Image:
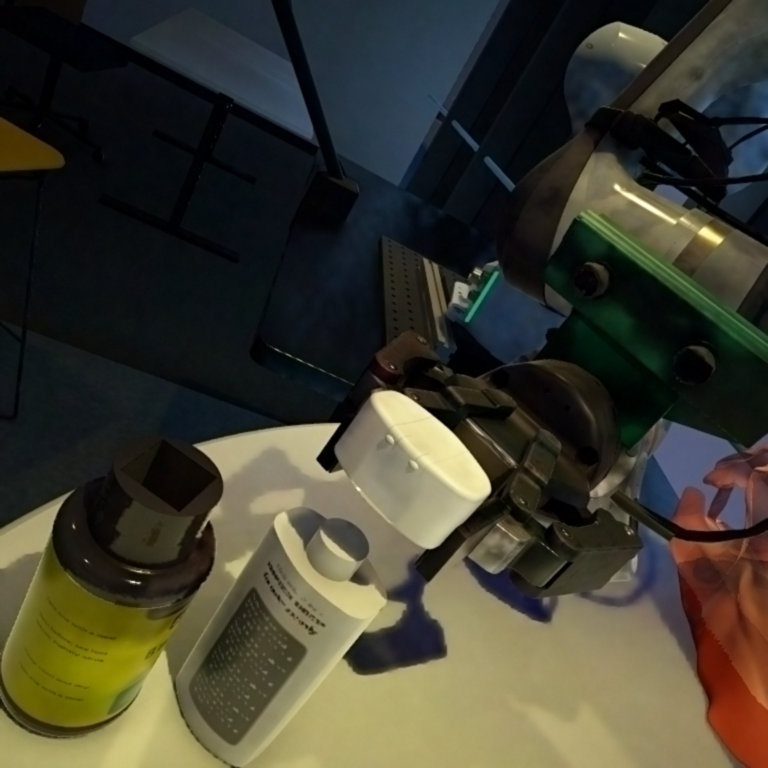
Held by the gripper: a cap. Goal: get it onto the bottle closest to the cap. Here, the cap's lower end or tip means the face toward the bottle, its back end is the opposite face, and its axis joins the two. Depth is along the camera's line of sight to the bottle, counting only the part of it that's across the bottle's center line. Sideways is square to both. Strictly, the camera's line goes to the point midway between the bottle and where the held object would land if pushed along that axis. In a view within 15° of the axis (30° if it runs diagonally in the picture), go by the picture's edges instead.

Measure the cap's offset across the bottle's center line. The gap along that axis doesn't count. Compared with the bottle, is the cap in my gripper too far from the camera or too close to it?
It's too far from the camera.
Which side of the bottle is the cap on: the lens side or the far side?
the far side
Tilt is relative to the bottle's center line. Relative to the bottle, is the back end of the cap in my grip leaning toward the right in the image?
Yes
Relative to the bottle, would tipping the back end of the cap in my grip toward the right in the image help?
No
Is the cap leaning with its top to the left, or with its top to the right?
Top to the right
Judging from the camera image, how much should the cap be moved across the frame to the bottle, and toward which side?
3.1 mm toward the left
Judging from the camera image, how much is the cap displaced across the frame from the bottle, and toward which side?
3.1 mm toward the right
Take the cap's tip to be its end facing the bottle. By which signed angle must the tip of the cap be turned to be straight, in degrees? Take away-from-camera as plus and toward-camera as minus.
+4°
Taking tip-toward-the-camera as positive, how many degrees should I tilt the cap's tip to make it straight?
-4 degrees
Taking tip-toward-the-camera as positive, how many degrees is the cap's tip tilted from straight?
4 degrees
